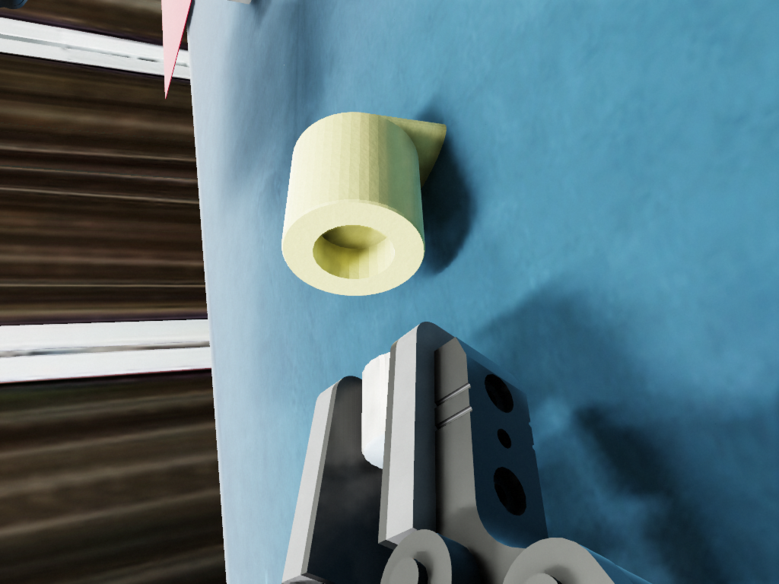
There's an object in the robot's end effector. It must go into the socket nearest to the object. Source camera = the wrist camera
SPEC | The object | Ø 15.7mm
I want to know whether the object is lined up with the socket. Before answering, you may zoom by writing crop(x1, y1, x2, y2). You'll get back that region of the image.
crop(230, 140, 570, 480)
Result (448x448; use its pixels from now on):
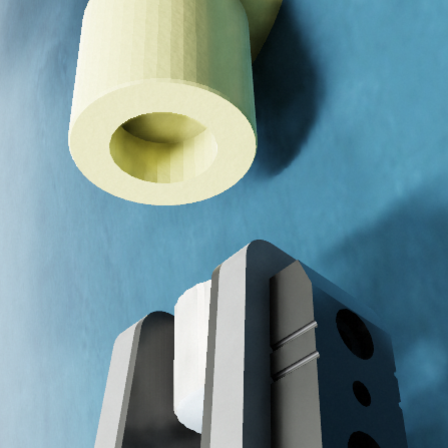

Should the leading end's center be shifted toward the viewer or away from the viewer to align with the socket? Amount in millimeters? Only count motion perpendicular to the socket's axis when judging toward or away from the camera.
2.8 mm away

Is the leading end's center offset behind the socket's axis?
No

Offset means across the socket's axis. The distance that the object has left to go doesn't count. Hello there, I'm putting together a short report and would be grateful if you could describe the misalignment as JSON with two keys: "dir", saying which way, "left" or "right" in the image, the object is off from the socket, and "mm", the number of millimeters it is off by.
{"dir": "right", "mm": 10.2}

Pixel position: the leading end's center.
(228, 309)

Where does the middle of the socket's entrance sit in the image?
(163, 149)

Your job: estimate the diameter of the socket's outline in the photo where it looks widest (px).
108

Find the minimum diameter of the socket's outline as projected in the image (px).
71

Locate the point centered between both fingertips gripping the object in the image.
(234, 355)

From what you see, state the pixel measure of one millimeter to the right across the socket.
5.7

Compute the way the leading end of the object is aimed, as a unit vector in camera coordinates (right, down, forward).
[-0.03, -0.73, 0.68]

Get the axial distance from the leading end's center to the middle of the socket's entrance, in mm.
33.3

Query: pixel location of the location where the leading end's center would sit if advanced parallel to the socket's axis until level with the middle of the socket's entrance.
(222, 138)
